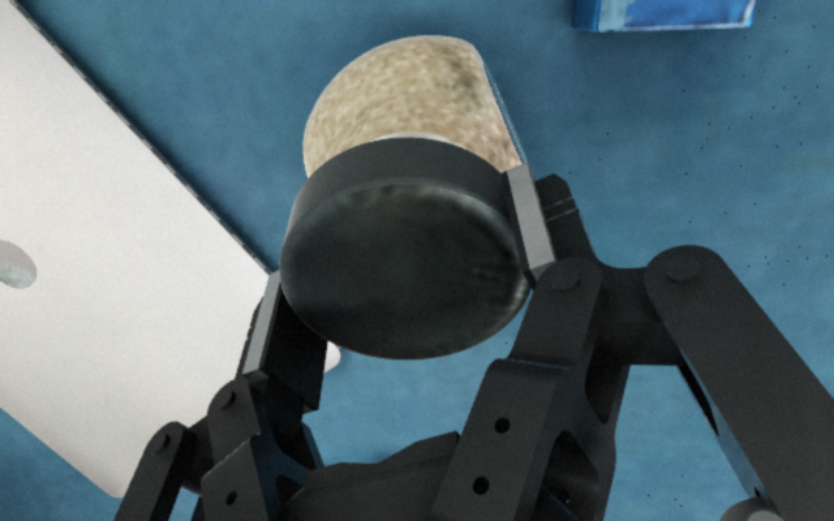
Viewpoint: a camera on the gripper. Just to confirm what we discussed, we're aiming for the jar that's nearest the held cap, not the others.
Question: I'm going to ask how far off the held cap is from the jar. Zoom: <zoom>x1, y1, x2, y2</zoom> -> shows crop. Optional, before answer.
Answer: <zoom>200, 20, 550, 370</zoom>
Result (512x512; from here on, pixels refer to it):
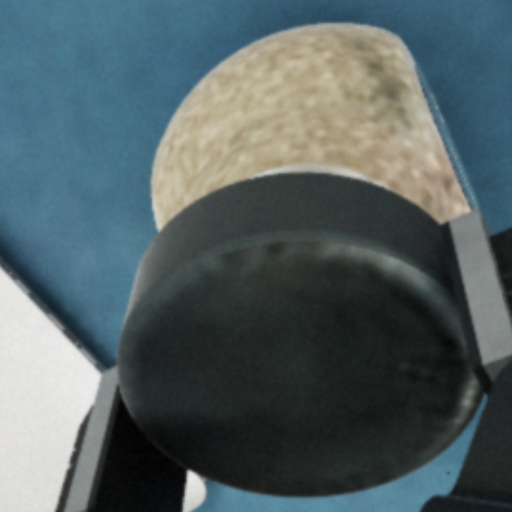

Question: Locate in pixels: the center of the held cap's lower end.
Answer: x=303, y=320

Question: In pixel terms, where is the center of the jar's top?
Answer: x=313, y=293

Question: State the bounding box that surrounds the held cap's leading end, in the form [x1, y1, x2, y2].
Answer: [132, 171, 473, 430]

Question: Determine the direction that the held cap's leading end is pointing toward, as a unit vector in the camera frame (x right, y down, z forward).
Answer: [-0.01, -0.69, 0.72]

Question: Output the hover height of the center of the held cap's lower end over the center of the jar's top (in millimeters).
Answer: 13 mm

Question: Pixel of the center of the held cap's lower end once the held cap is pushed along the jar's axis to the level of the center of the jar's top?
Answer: x=312, y=295

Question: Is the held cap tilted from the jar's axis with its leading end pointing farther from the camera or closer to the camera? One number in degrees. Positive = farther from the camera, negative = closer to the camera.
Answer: -15.2

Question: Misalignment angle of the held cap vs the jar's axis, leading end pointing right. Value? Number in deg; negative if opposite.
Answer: -12.3

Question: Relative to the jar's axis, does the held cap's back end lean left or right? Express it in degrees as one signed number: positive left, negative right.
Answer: -12.3

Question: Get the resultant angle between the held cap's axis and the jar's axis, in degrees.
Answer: 19.5 deg
